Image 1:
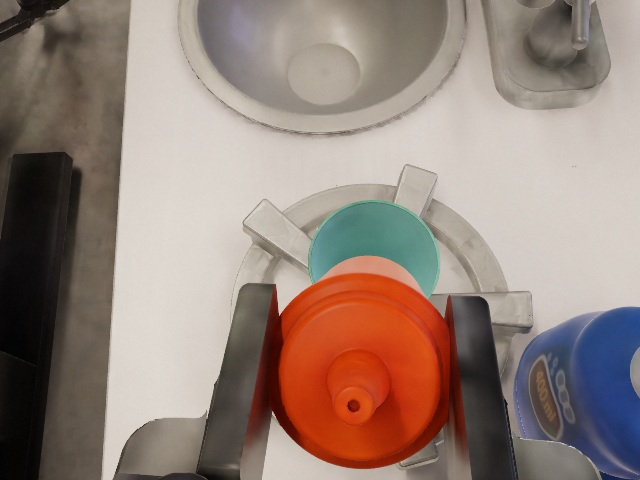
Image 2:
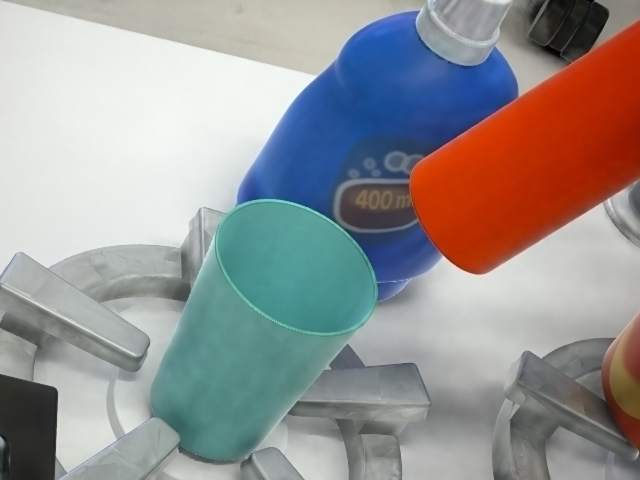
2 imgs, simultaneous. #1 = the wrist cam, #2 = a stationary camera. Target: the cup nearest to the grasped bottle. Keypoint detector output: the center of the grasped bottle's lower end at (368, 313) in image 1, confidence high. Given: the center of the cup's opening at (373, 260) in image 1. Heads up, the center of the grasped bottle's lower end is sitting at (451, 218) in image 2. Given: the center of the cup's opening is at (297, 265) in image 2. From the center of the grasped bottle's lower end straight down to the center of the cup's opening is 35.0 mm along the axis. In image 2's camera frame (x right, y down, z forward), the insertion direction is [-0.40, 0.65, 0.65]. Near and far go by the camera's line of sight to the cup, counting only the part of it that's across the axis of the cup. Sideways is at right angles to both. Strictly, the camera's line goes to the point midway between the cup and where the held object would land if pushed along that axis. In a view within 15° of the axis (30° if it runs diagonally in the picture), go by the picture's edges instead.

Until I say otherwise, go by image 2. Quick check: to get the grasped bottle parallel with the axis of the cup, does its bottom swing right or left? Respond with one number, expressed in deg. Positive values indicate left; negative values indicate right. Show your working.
Bottom at (451, 218)
50 mm back along its center line: (597, 125)
If it were straight, that would be at (538, 88)
The difference has a component of 71.2 px right
At about 3.95 px/mm, that's 71.2 / 3.95 = 18.0 mm
Its top leans asin(18.0 / 50) = 21° that way, so its bottom points left
Answer: -21
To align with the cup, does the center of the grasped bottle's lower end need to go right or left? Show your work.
Bottom at (451, 218), cup at (297, 265)
Gap along the axis ≈ 35.0 mm
Pushed straight in, it lands at (396, 301)
Its miss has a component of 101.9 px right
Scale that way ≈ 3.62 px/mm
Offset = 101.9 / 3.62 = 28.1 mm
Answer: left
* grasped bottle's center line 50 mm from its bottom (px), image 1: (364, 339)
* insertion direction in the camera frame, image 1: [0.03, 0.36, 0.93]
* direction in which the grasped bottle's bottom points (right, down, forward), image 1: [0.09, -0.01, 1.00]
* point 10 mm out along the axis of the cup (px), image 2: (311, 242)
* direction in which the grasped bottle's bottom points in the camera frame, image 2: [-0.72, 0.47, 0.52]
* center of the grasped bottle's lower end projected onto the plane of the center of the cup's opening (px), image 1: (364, 339)
